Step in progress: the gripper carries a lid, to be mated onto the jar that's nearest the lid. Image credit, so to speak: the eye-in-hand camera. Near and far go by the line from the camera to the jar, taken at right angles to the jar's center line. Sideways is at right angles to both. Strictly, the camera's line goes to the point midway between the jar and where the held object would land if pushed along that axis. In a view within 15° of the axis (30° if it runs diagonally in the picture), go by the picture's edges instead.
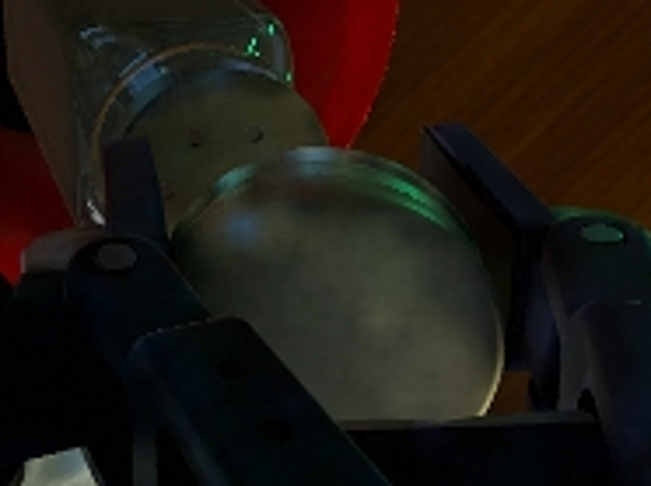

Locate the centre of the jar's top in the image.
(225, 187)

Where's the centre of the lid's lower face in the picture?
(321, 300)

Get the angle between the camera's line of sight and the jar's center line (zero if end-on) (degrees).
34°

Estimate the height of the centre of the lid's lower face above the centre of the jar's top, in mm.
36.0 mm

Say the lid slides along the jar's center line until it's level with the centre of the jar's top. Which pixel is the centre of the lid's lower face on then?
(223, 188)

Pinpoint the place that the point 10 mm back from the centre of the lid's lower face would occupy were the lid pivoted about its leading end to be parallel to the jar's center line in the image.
(356, 340)

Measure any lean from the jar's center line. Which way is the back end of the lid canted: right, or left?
It's canted left.

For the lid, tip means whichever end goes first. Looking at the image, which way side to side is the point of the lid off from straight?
Right

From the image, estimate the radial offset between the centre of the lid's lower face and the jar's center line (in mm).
0.3 mm
